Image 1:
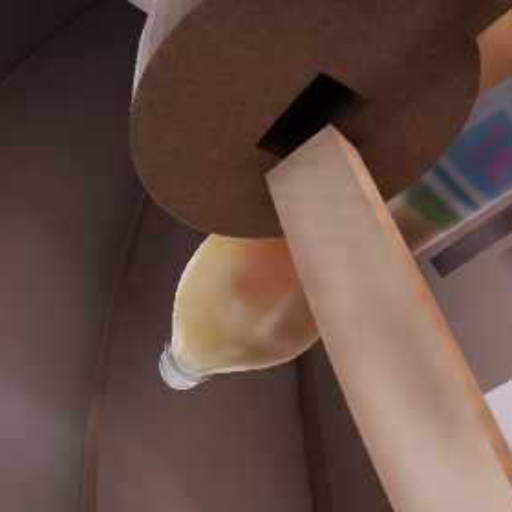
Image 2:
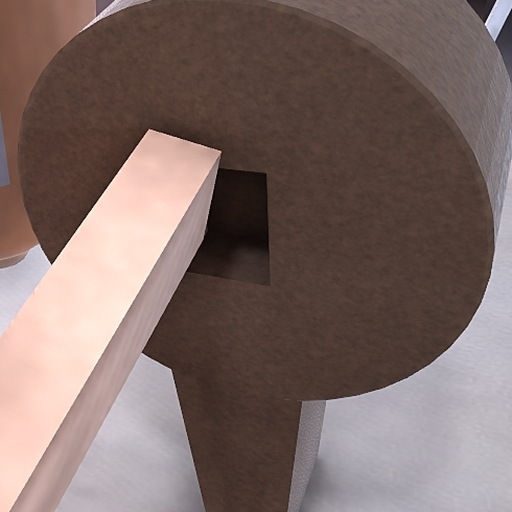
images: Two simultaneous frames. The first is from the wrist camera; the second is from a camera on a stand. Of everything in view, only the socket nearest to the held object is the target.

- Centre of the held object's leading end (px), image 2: [177, 185]
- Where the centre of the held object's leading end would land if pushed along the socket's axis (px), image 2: [181, 179]
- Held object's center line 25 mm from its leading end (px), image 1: [342, 233]
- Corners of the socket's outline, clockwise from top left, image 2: [171, 162], [266, 173], [270, 286], [183, 271]
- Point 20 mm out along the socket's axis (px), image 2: [178, 298]

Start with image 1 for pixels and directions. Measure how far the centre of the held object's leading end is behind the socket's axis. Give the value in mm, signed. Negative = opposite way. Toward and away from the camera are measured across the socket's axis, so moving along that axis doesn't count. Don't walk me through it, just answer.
10

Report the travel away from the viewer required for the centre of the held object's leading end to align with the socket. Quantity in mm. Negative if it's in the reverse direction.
-10
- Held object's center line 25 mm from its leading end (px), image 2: [116, 284]
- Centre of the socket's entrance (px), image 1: [312, 122]
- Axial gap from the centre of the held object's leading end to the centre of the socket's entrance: 2 mm
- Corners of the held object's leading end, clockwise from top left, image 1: [265, 175], [330, 123], [357, 150], [295, 197]
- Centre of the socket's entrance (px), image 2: [221, 225]
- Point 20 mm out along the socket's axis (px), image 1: [332, 179]

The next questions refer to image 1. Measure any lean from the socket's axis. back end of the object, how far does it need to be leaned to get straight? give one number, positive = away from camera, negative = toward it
+2°

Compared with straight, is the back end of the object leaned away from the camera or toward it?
Toward the camera

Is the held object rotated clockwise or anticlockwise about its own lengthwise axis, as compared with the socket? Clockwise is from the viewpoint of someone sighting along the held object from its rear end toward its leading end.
Clockwise
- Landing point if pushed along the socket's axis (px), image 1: [310, 156]

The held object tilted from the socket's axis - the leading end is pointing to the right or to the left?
Left
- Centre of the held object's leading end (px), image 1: [311, 161]

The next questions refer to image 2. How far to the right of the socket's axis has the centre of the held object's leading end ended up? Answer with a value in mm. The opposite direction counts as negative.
-10

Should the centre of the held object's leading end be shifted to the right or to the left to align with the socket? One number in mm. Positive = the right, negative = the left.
10
